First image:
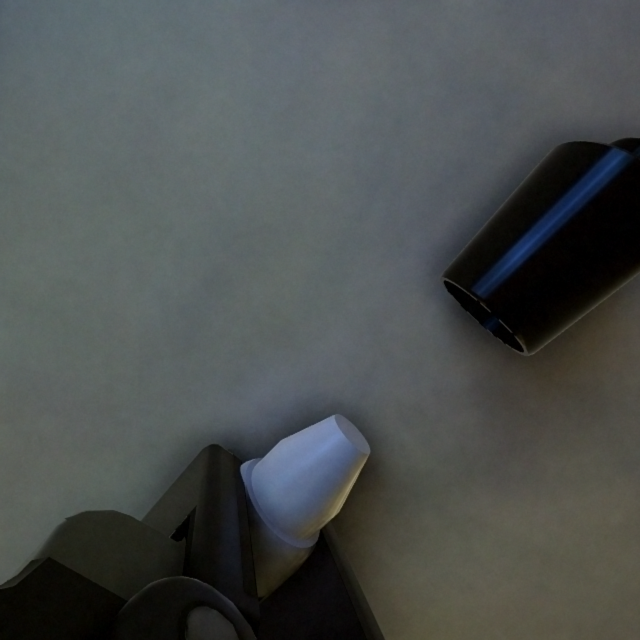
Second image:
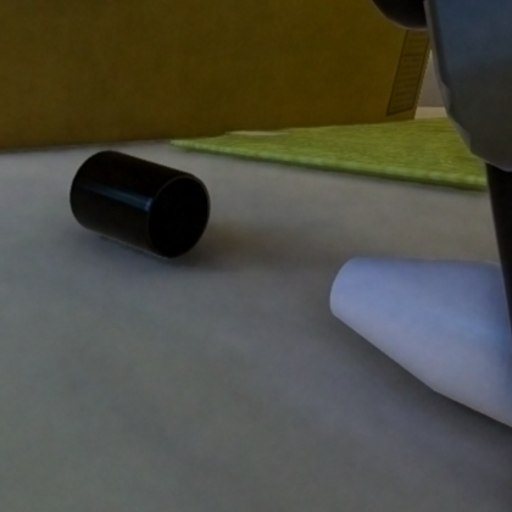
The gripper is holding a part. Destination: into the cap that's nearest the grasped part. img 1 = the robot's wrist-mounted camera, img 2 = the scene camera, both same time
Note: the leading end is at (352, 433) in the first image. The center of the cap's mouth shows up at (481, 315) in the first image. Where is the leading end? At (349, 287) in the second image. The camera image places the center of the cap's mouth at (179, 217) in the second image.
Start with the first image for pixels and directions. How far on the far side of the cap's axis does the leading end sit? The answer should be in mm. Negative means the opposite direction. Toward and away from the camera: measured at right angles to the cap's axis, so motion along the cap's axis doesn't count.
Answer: +2.0

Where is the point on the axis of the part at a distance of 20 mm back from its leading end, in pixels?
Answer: (269, 513)

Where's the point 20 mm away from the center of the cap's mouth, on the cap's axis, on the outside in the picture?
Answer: (382, 408)

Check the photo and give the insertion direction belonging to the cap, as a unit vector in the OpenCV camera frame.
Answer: [0.69, -0.71, -0.16]

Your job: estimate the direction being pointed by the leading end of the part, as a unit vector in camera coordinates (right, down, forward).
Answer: [0.69, -0.71, -0.14]

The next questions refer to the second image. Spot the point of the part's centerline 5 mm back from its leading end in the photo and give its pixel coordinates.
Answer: (400, 305)

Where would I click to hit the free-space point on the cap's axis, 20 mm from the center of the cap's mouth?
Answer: (292, 255)

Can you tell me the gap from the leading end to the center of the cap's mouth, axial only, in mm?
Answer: 26.7 mm

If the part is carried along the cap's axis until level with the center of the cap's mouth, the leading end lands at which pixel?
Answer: (181, 226)

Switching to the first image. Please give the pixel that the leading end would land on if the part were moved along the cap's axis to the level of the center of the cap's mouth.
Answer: (478, 315)
